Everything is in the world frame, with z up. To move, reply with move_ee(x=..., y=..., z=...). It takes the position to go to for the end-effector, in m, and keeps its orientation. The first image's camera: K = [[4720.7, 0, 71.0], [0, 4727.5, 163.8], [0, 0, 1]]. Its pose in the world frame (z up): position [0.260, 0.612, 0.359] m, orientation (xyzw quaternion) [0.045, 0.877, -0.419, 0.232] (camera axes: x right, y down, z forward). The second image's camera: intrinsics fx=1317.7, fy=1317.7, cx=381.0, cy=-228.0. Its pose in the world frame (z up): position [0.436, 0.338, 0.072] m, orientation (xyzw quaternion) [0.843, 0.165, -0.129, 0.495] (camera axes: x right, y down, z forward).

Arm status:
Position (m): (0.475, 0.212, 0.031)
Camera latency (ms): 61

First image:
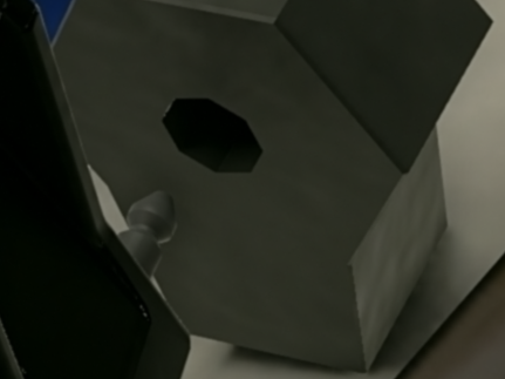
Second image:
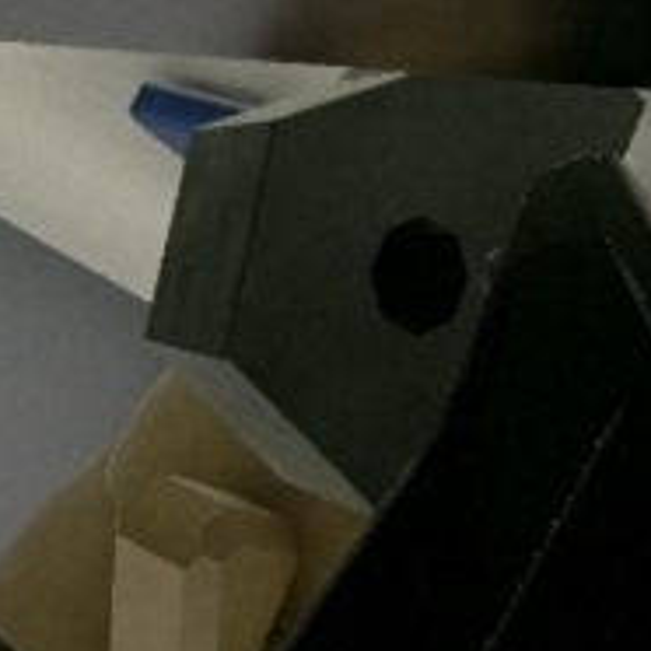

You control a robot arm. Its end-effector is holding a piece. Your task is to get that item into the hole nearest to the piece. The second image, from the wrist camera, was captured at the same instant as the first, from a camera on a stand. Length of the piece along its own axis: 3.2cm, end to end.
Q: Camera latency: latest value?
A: 61 ms
